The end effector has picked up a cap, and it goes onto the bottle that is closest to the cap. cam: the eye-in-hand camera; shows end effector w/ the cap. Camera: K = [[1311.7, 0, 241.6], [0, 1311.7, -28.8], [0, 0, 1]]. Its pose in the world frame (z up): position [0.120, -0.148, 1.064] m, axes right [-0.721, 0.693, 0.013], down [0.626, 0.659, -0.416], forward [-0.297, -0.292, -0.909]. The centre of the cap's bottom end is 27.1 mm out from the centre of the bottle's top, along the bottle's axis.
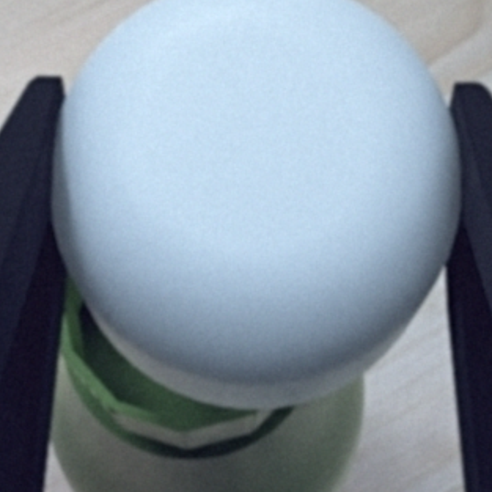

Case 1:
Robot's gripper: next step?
Shift the cap 8.3 mm left and 2.7 mm down in the image. Then push it straight on.
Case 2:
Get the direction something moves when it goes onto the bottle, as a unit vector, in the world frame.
[0.00, 0.00, -1.00]
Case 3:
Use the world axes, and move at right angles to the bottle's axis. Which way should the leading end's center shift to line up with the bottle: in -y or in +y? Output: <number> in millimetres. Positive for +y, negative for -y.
-3.8
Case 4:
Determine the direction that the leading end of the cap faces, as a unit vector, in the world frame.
[0.00, 0.00, -1.00]
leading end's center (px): (253, 217)
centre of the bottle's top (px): (187, 286)
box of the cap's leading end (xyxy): [69, 47, 436, 408]
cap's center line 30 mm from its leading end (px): (259, 140)
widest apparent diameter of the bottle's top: 279 px
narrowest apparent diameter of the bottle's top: 270 px
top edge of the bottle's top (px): (190, 151)
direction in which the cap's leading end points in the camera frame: [-0.01, 0.42, 0.91]
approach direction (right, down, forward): [-0.01, 0.42, 0.91]
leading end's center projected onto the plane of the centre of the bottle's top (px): (249, 266)
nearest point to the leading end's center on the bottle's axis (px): (182, 240)
